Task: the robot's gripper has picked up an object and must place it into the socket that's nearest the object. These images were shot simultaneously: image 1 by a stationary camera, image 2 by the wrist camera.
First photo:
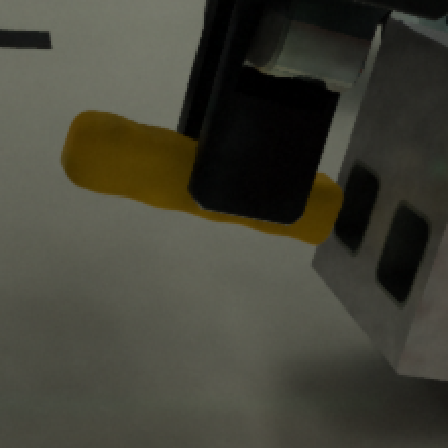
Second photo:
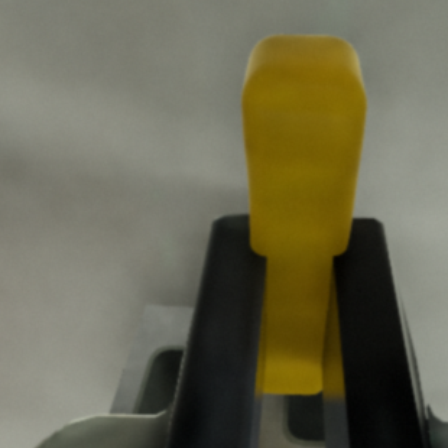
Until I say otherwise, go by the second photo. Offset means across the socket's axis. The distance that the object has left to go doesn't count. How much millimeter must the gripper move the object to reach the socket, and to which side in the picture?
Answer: 7 mm to the right

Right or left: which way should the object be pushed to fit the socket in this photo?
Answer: It should be pushed to the right.

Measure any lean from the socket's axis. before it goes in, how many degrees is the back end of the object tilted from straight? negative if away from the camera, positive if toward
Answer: +4.0°

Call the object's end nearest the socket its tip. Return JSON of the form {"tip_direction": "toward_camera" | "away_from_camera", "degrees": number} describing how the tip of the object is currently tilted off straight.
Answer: {"tip_direction": "away_from_camera", "degrees": 4.0}

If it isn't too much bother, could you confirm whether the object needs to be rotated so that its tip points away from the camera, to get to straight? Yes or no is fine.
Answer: No

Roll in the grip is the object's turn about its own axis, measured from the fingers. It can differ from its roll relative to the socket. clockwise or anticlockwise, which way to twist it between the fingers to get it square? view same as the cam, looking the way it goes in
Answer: anticlockwise

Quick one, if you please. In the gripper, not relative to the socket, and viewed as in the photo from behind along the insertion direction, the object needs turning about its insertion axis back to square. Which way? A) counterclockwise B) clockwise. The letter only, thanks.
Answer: A

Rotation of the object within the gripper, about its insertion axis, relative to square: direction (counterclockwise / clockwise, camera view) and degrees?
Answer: clockwise, 2.1°
